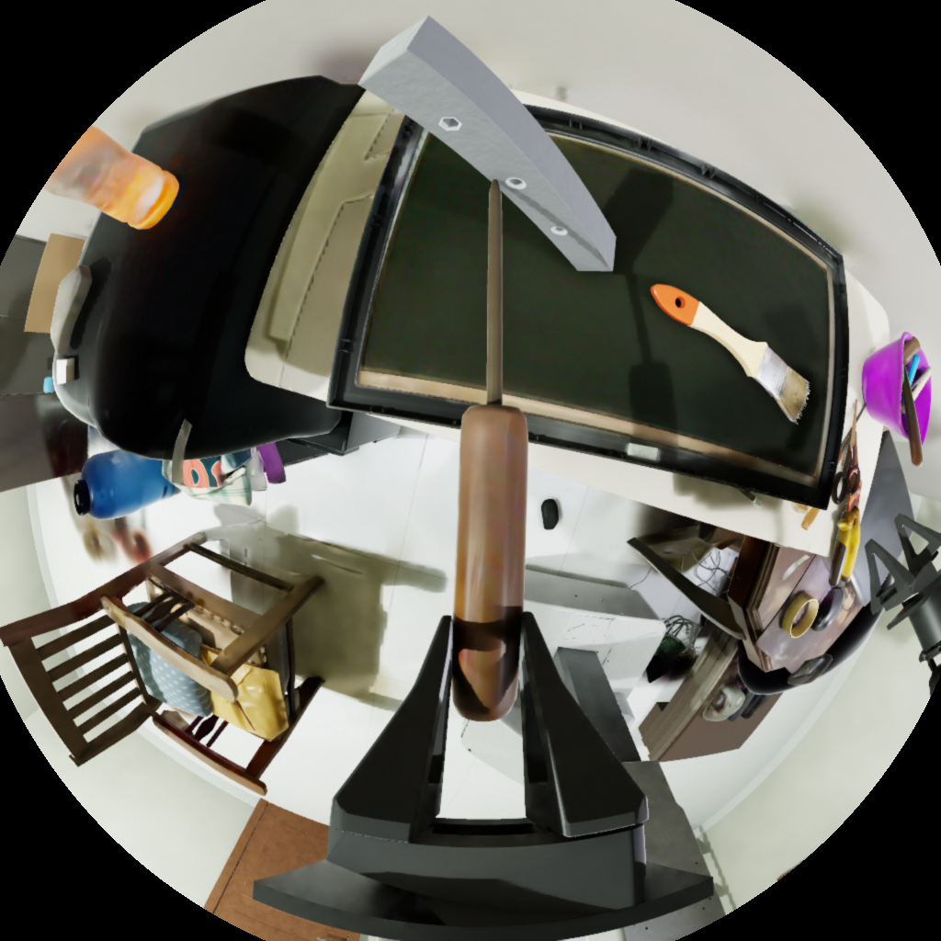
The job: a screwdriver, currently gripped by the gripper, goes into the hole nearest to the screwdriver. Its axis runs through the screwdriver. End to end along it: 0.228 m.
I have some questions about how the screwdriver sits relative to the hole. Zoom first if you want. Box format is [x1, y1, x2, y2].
[440, 140, 540, 240]
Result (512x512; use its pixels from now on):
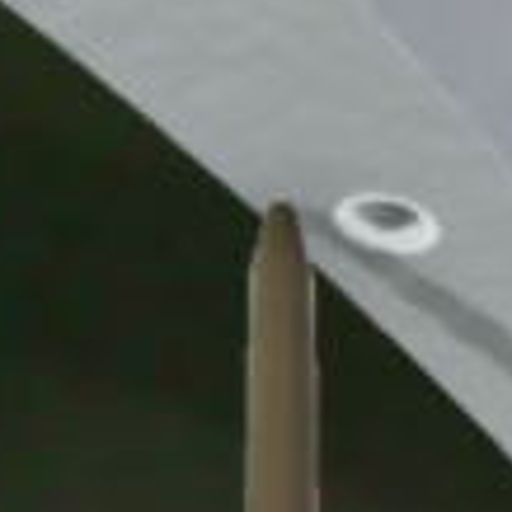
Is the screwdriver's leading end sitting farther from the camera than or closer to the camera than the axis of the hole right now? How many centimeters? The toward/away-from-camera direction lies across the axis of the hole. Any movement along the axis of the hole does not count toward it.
0.11 cm closer
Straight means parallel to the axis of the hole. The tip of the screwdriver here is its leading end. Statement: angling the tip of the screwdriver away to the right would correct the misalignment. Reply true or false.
true
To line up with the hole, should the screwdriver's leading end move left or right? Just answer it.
Right
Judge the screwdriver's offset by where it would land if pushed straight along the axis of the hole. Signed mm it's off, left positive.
9.3 mm
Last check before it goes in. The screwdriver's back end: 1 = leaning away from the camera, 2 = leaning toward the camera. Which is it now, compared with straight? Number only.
2
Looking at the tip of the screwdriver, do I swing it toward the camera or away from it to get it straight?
Toward
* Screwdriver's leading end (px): (280, 210)
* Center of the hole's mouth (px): (387, 224)
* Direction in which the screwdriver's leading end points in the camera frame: [0.03, -1.00, -0.01]
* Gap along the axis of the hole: 0.16 cm
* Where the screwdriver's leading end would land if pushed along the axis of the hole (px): (283, 197)
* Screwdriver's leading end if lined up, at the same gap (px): (384, 237)
